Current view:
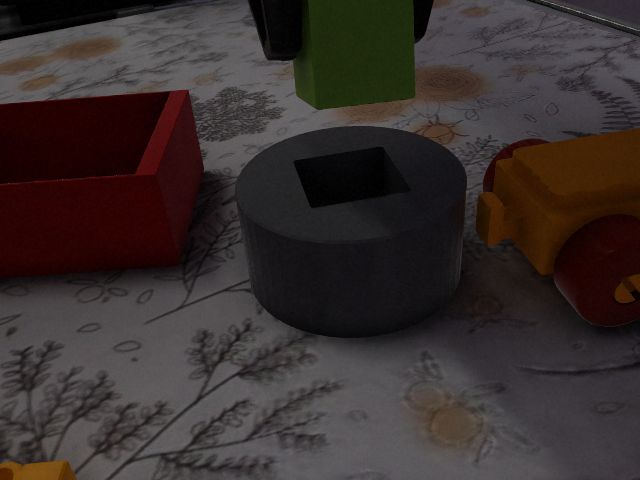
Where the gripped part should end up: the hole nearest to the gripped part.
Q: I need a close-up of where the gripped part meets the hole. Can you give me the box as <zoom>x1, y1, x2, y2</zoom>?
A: <zoom>190, 0, 540, 350</zoom>
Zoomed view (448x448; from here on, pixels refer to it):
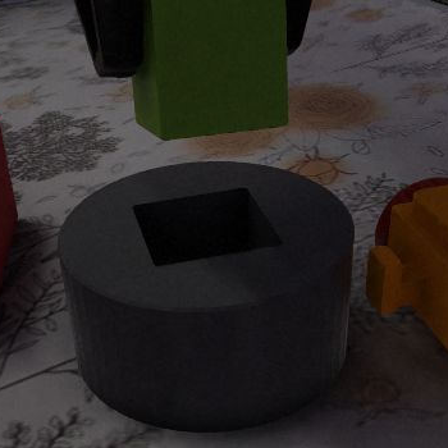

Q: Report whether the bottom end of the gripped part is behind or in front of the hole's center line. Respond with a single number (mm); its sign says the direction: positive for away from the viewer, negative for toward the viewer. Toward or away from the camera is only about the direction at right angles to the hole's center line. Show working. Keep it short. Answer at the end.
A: Leading end at [208, 125], hole at [203, 224]
Gap along the axis ≈ 23.5 mm
Pushed straight in, it lands at [212, 228]
Its miss has a component of 4.7 px toward the viewer
Scale that way ≈ 2.29 px/mm
Offset = 4.7 / 2.29 = 2.1 mm
Final answer: -2.1

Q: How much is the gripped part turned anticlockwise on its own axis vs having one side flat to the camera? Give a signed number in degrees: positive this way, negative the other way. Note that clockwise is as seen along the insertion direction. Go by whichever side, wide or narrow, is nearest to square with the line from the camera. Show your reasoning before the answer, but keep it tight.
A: Across its leading end, its midline runs from [147, 132] to [267, 118]
Square to the camera, that would run from [146, 130] to [271, 121]
So it's rolled about 15° anticlockwise
Final answer: 15

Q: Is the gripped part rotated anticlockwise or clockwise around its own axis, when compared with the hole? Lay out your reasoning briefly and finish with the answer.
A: Across its leading end, its midline runs from [147, 132] to [267, 118]
Matched to the hole, that would run from [146, 132] to [268, 119]
So it's rolled about 2° anticlockwise
Final answer: Anticlockwise

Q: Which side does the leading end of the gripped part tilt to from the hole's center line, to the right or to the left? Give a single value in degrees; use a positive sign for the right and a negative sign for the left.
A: 1

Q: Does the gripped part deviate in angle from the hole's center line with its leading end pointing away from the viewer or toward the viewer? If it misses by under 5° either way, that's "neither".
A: Toward

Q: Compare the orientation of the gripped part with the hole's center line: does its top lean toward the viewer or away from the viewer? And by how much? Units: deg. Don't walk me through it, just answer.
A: 14° away

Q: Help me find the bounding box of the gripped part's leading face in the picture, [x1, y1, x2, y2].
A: [135, 111, 290, 142]

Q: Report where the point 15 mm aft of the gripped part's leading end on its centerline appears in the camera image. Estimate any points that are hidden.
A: [203, 47]

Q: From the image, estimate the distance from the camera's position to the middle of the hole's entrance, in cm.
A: 17.9 cm

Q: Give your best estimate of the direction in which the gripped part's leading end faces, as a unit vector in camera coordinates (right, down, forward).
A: [0.08, 0.93, 0.36]

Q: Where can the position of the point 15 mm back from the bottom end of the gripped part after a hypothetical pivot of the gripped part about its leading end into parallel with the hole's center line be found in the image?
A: [205, 50]

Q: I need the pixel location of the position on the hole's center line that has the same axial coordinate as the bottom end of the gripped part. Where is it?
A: [198, 122]

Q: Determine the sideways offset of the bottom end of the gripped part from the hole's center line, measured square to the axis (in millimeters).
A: 2.8
